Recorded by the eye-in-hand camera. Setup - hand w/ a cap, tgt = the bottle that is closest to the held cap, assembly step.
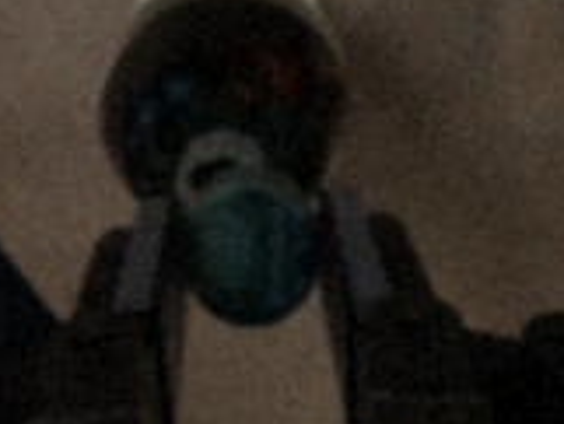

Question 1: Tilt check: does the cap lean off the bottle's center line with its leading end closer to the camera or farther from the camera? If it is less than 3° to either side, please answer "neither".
farther

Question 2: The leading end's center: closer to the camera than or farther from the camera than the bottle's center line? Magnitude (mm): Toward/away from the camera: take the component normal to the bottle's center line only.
closer, 3.3 mm

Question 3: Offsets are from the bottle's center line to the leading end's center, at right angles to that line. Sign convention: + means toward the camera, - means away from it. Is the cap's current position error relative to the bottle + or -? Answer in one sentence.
The error is +.
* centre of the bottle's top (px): (223, 193)
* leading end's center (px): (250, 230)
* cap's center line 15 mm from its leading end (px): (249, 256)
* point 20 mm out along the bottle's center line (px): (222, 242)
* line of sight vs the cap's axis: 16.6°
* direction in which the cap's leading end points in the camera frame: [0.01, -0.10, 0.99]
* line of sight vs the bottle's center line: 25.7°
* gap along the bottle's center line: 21.7 mm
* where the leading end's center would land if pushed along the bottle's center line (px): (248, 178)
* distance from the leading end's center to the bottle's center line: 6.1 mm
